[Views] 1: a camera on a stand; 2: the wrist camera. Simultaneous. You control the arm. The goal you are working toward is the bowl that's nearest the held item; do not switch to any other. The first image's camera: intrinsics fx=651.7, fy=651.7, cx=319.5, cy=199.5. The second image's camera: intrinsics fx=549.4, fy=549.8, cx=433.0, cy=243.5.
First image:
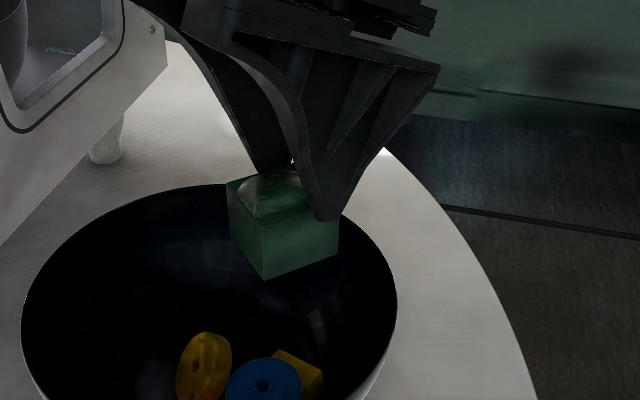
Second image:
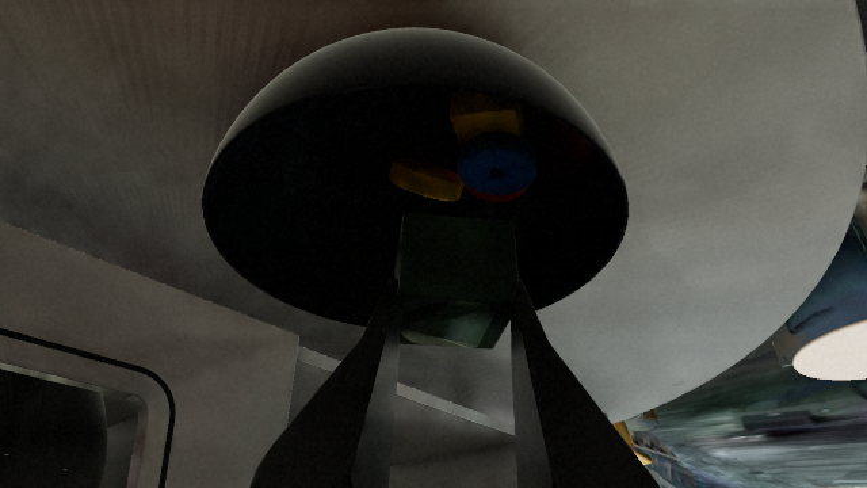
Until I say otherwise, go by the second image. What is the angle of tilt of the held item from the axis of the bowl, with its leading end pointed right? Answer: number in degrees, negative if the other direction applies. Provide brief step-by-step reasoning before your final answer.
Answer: Leading end at (450, 246)
30 mm back along its center line: (451, 324)
If it were straight, that would be at (451, 323)
The difference has a component of 0.7 px left
At about 3.07 px/mm, that's 0.7 / 3.07 = 0.2 mm
Its back end leans asin(0.2 / 30) = 0° that way
Final answer: 0
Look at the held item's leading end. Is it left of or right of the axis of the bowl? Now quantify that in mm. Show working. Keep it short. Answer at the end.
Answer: Leading end at (450, 246), bowl at (416, 245)
Gap along the axis ≈ 20.6 mm
Pushed straight in, it lands at (449, 201)
Its miss has a component of 32.2 px right
Scale that way ≈ 2.51 px/mm
Offset = 32.2 / 2.51 = 12.8 mm
Final answer: Right, 12.8 mm
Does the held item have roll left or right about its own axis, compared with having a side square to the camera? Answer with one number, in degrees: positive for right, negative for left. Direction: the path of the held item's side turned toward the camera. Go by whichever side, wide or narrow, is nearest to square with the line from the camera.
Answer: 9
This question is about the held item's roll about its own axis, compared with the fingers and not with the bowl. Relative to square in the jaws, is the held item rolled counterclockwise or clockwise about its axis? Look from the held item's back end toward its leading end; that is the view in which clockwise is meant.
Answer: Clockwise
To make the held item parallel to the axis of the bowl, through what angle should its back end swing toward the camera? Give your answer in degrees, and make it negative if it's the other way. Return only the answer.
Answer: 1
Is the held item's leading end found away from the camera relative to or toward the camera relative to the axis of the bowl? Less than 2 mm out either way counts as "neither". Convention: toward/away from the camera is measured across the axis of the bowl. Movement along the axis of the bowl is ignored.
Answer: Toward
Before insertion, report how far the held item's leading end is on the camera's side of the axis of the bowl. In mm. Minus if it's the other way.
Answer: 30.0
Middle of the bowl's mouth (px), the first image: (215, 287)
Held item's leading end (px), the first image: (283, 244)
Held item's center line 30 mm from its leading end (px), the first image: (281, 191)
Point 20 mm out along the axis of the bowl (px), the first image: (212, 254)
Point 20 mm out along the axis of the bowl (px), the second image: (416, 286)
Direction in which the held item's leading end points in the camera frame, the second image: [0.01, -0.84, 0.54]
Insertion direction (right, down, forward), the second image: [0.00, -0.83, 0.56]
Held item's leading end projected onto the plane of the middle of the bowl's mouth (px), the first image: (283, 277)
